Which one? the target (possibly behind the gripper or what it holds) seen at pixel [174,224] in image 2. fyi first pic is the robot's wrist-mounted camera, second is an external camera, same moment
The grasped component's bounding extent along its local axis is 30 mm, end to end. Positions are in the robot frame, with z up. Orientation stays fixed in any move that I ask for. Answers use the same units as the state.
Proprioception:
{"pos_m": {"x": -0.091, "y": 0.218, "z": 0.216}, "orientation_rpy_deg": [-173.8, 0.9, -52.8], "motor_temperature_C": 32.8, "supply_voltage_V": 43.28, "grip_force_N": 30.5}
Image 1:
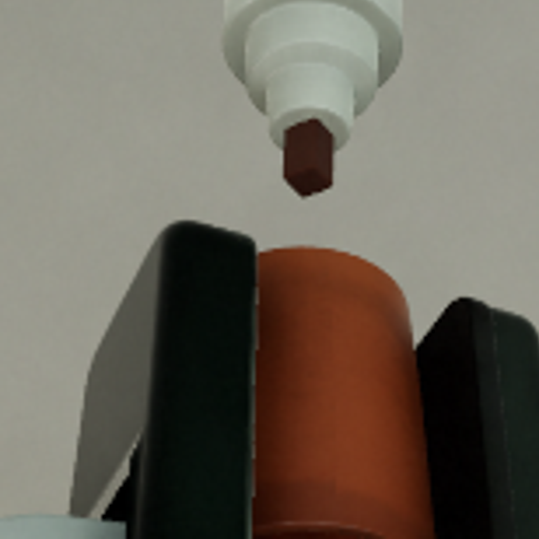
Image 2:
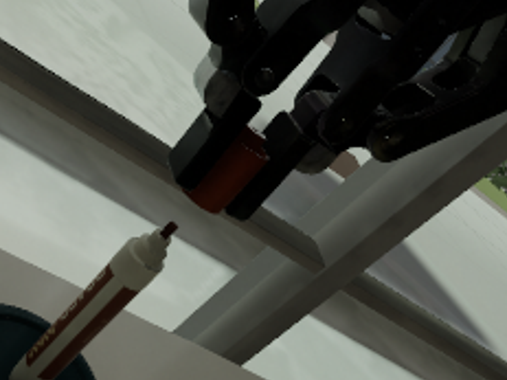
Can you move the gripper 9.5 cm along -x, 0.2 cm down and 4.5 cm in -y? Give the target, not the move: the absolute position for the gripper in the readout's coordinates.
{"x": -0.186, "y": 0.173, "z": 0.214}
